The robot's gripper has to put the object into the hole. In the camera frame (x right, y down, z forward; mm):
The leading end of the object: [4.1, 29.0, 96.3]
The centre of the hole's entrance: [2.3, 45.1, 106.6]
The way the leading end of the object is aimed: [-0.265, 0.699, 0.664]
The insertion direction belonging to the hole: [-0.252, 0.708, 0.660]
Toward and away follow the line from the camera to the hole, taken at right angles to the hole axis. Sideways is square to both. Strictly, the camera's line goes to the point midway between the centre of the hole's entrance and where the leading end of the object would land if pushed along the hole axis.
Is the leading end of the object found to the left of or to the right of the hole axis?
left
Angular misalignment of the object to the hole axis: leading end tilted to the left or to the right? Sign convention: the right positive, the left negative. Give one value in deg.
-1
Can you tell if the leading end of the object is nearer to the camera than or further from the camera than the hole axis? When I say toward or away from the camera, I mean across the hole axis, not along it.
further
